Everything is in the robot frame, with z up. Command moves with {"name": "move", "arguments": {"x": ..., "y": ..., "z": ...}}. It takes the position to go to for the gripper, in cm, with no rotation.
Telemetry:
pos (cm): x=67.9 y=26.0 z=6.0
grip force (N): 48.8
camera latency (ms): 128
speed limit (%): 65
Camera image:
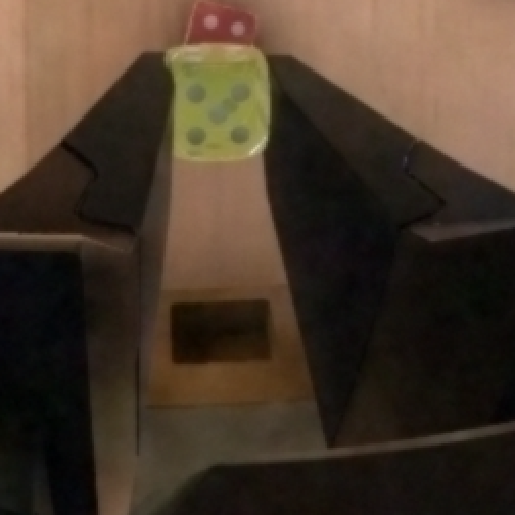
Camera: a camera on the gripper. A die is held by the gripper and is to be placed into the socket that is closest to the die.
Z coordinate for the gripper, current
6.0
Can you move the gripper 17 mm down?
{"name": "move", "arguments": {"x": 67.9, "y": 26.0, "z": 4.3}}
